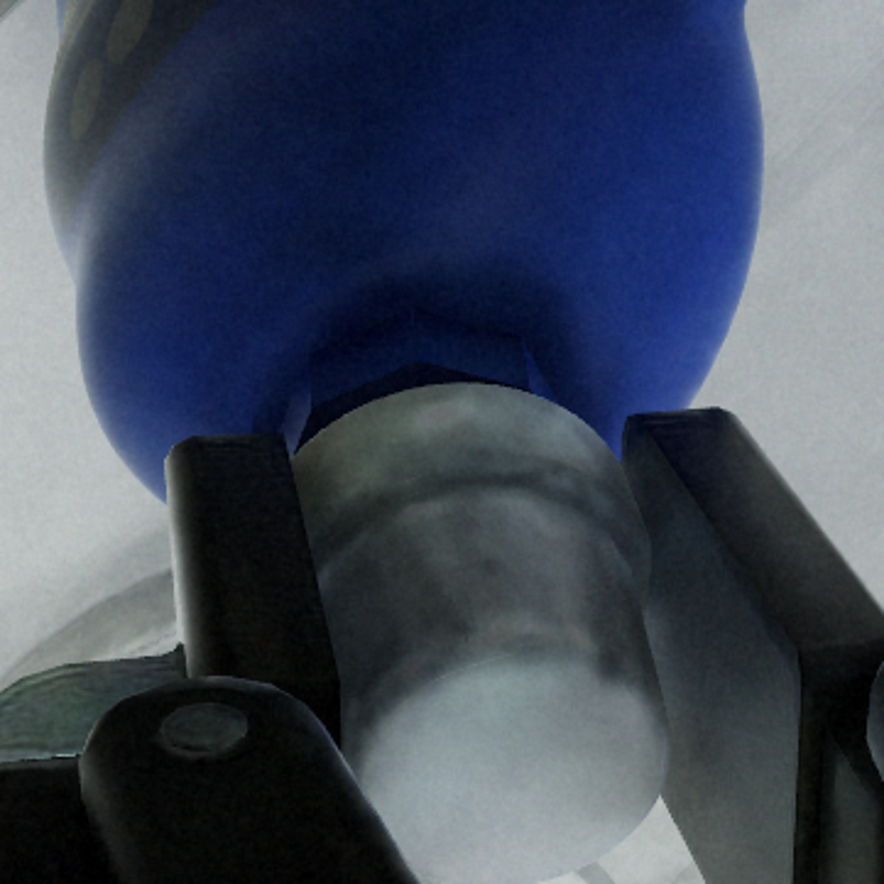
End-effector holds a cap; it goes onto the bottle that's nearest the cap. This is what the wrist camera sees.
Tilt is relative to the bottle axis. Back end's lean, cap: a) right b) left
a
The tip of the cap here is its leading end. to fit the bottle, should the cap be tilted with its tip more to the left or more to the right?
right
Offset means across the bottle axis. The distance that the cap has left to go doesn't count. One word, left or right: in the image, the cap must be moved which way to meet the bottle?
left
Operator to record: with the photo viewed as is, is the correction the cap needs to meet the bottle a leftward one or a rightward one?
Leftward
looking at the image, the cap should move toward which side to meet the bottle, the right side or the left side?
the left side
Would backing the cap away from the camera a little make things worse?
Yes
